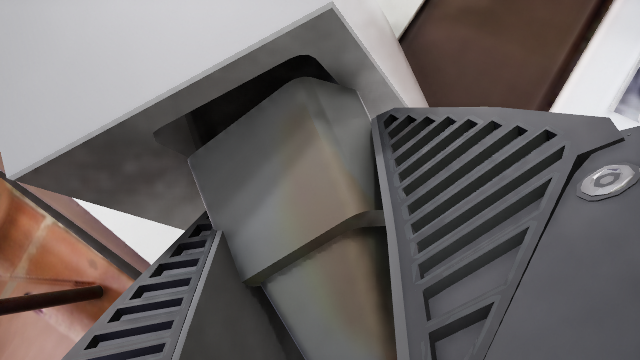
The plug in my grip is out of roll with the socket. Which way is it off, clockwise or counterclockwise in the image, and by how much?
Counterclockwise, by 16°.
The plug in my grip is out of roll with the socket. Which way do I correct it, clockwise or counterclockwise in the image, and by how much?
Clockwise, by 16°.
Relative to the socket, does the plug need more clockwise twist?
Yes.
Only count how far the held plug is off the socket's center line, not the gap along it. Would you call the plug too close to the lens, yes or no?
No
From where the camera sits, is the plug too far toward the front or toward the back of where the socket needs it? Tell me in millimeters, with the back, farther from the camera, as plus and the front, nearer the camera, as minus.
+4.6 mm
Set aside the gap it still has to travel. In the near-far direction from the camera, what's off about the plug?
It's too far from the camera.
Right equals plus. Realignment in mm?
-2.3 mm
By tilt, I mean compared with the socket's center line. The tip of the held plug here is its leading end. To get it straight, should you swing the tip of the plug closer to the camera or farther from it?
farther
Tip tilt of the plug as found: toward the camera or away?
As found, the tip is tilted 2° toward the camera.
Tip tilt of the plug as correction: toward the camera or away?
As correction, the tip should be tilted 2° away from the camera.
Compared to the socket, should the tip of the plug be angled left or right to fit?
Right.
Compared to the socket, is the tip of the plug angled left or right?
Left.
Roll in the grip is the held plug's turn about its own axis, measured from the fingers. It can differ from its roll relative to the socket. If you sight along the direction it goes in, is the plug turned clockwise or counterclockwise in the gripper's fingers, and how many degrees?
Counterclockwise, 15 degrees
